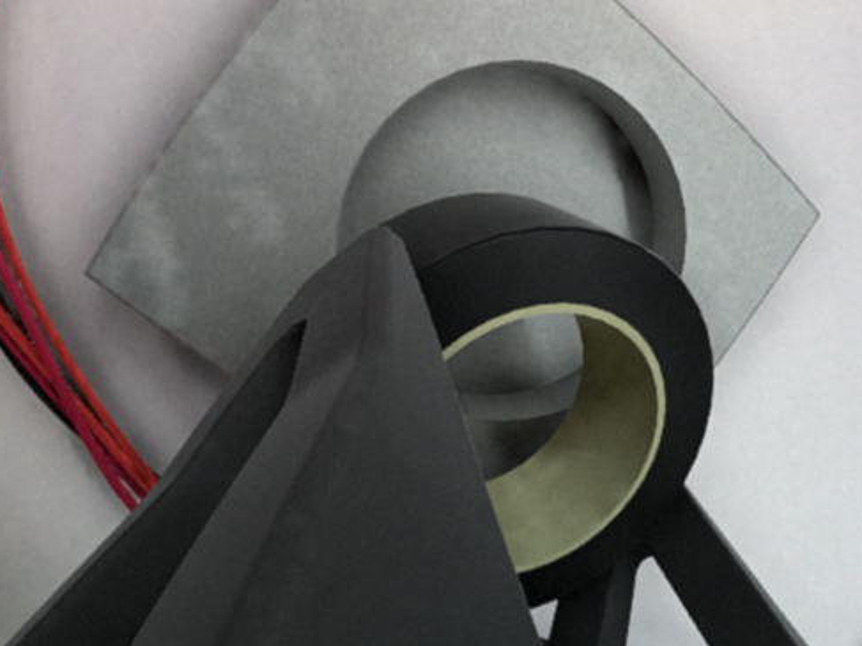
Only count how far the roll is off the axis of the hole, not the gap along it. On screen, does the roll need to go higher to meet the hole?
Yes
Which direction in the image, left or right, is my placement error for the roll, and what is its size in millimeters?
Left, 11.5 mm
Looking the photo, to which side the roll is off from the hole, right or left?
Left
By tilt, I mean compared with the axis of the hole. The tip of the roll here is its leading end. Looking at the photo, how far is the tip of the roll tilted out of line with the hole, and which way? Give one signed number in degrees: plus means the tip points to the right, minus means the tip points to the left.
-8.7°
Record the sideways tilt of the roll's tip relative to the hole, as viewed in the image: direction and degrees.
Left, 8.7°
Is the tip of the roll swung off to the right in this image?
No.
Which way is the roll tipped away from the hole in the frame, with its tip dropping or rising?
rising
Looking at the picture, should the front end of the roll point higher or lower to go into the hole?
lower
